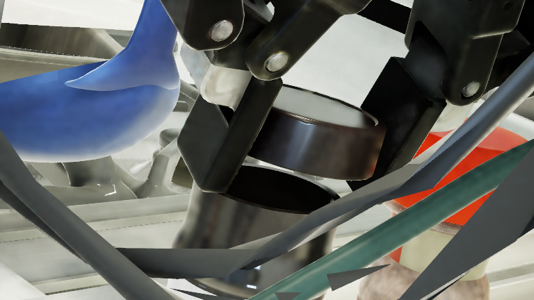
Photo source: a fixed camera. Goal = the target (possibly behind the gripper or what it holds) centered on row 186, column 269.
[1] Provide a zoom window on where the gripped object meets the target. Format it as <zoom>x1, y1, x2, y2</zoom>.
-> <zoom>130, 0, 410, 280</zoom>
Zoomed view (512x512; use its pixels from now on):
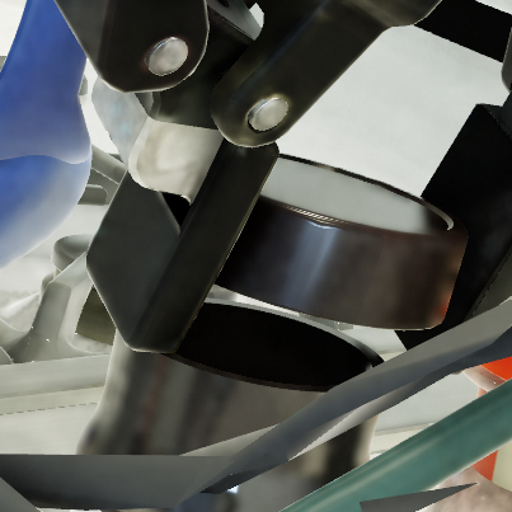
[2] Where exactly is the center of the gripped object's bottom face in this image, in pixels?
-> [295, 277]
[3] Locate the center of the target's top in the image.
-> [254, 341]
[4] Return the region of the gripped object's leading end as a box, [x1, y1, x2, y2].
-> [148, 226, 443, 331]
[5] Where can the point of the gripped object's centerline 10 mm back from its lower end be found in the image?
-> [314, 212]
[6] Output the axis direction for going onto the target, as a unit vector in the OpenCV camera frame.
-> [-0.20, 0.95, 0.26]
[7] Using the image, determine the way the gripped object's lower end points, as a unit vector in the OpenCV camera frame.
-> [-0.26, 0.94, 0.22]
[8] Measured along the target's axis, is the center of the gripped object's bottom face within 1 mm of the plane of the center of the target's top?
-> no
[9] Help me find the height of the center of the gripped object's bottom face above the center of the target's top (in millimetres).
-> 9.4 mm
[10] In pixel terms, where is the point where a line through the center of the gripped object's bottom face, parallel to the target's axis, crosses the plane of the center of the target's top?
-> [282, 337]
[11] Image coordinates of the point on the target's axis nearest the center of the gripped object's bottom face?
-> [267, 280]
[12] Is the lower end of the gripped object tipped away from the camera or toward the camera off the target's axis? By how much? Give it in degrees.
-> toward, 2°
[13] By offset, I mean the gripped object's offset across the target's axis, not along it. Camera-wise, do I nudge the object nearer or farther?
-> nearer
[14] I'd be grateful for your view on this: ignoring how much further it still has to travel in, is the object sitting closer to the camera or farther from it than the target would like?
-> farther
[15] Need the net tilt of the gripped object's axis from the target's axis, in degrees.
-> 4°
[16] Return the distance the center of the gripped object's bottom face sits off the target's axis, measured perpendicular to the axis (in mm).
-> 6.5 mm
